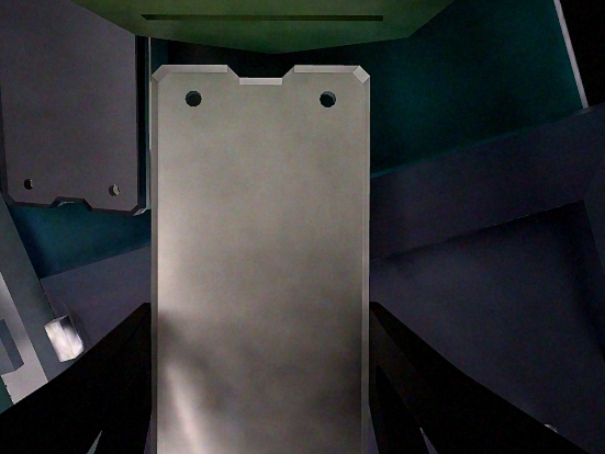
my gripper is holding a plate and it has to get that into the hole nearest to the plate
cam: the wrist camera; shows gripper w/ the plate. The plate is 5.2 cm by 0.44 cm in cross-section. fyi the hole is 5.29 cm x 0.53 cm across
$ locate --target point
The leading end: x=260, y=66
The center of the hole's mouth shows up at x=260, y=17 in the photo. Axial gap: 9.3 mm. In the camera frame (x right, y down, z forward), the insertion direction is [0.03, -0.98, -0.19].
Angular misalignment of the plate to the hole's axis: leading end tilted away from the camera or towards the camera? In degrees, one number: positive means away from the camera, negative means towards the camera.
11

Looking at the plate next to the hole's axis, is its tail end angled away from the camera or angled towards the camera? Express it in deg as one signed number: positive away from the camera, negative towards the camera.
-11

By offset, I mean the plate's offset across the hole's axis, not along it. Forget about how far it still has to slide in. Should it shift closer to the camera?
Yes

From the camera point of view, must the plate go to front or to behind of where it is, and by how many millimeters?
To front, 8.0 mm

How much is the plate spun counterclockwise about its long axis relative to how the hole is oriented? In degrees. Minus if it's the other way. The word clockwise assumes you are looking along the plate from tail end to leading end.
-6

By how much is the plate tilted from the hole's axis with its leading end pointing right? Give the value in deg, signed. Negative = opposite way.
-1
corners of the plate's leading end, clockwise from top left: x=154, y=63, x=364, y=64, x=360, y=69, x=158, y=69
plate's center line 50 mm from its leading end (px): x=259, y=274
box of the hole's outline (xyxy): [138, 14, 387, 21]
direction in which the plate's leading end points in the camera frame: [0.00, -1.00, -0.01]
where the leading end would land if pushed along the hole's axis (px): x=261, y=25
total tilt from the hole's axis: 11 degrees
